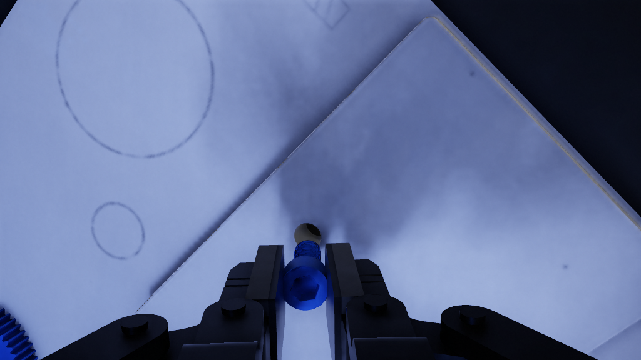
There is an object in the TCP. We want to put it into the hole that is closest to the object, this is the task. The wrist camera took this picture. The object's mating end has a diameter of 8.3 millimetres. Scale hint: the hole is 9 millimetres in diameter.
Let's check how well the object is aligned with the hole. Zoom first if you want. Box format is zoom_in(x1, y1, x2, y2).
zoom_in(240, 210, 360, 330)
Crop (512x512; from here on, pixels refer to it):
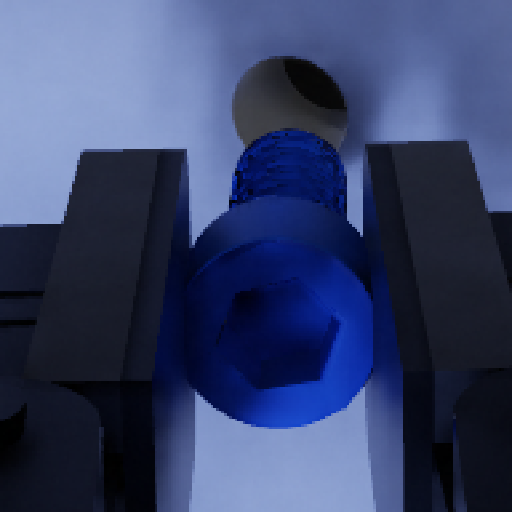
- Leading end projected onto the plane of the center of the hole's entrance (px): (311, 151)
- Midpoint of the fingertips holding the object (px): (277, 328)
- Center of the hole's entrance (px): (288, 114)
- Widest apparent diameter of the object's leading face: 113 px
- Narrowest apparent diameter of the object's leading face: 105 px
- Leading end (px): (289, 180)
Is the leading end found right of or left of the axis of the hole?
Right
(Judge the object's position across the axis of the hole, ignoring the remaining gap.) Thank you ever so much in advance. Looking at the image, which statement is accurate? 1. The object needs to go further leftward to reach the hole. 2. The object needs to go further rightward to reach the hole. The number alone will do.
1
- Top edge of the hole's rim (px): (288, 57)
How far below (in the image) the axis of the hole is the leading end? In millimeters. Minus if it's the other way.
2.9
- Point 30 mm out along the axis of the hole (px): (161, 266)
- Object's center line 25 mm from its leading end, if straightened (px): (183, 317)
